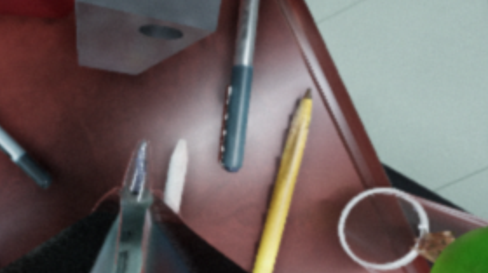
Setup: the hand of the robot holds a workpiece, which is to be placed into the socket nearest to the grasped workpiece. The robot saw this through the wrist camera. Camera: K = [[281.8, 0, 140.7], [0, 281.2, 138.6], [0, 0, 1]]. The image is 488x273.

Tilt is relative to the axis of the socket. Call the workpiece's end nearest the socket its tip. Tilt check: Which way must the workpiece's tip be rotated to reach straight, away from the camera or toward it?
The tip must be rotated 16° away from the camera.
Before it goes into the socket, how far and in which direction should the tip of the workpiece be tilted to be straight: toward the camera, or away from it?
16° away from the camera
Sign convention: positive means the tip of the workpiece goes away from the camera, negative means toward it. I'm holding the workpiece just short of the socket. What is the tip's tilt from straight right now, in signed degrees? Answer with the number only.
-16
